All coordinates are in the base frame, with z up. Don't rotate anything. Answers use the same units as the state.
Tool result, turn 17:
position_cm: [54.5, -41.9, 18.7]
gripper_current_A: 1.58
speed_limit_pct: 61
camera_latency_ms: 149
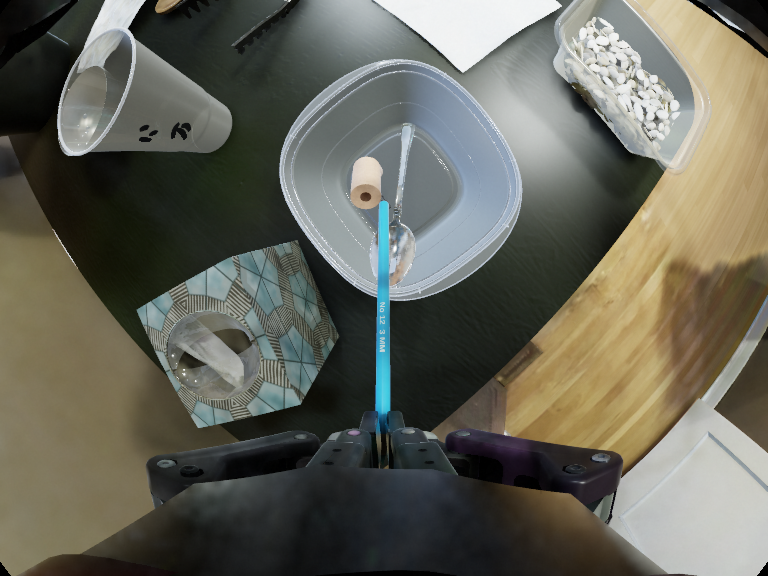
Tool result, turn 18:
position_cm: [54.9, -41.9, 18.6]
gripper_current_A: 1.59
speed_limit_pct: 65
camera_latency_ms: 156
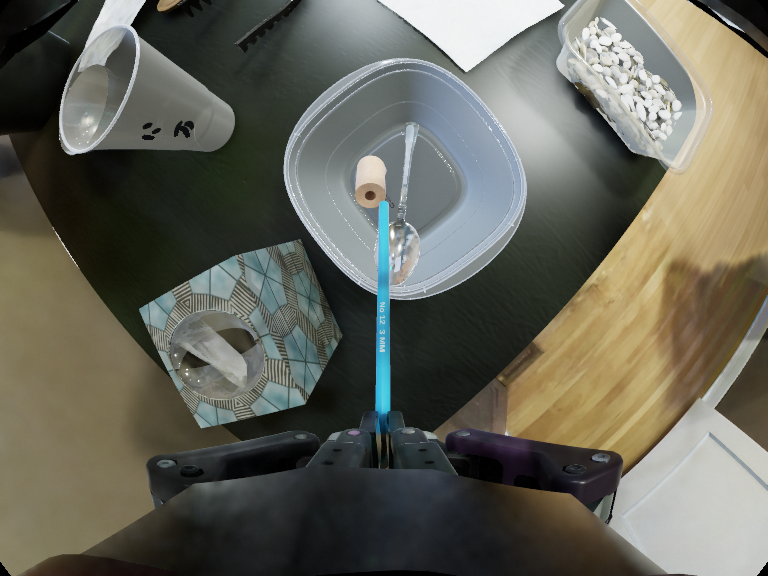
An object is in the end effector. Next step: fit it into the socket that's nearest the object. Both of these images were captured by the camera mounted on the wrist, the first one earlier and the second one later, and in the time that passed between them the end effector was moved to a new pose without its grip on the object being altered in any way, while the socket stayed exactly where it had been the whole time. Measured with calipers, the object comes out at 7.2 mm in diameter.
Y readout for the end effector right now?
-41.9 cm
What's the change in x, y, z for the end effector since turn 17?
[0.4, 0.0, -0.1]
